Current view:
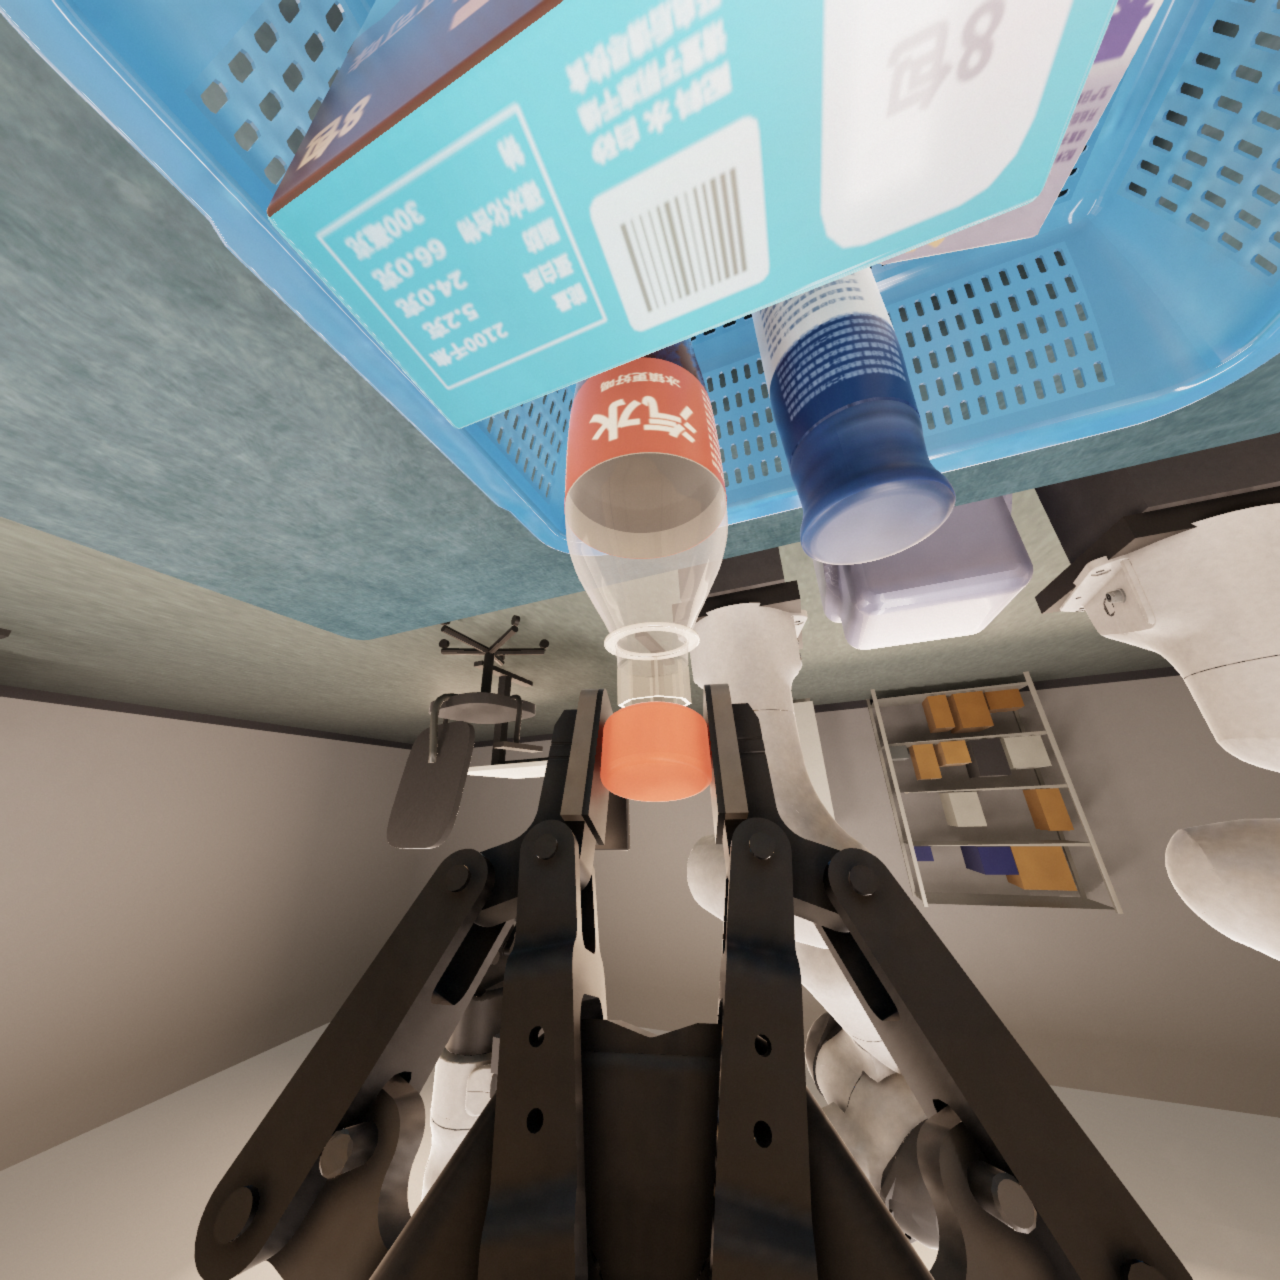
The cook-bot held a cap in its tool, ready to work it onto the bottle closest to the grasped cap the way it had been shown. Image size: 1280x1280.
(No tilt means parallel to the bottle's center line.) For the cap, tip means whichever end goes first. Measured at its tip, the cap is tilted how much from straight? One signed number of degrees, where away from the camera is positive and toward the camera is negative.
+18.7°

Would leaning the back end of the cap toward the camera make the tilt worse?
Yes

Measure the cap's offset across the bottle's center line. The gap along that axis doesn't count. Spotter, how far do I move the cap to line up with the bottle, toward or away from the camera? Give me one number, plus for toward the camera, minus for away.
-15 mm

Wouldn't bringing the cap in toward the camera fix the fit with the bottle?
No

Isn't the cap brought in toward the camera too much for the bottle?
Yes
